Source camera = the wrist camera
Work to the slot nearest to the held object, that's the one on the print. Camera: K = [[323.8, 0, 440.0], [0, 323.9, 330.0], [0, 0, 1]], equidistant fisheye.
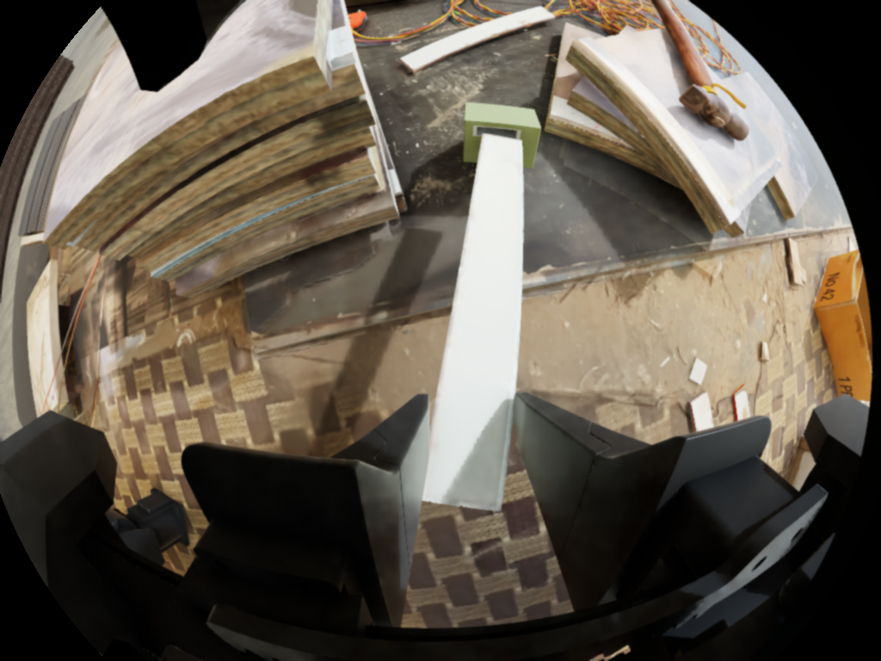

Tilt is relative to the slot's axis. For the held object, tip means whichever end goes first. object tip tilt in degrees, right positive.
5
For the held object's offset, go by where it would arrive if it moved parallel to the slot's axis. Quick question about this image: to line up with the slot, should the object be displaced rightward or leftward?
It should be displaced leftward.
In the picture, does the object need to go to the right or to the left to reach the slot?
It needs to go to the left.
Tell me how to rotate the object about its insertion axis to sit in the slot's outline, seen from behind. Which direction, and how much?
Counterclockwise, 3 degrees
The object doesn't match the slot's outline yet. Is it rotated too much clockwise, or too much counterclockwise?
It's rotated too much clockwise.
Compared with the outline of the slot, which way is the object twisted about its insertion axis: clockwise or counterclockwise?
It's twisted clockwise.
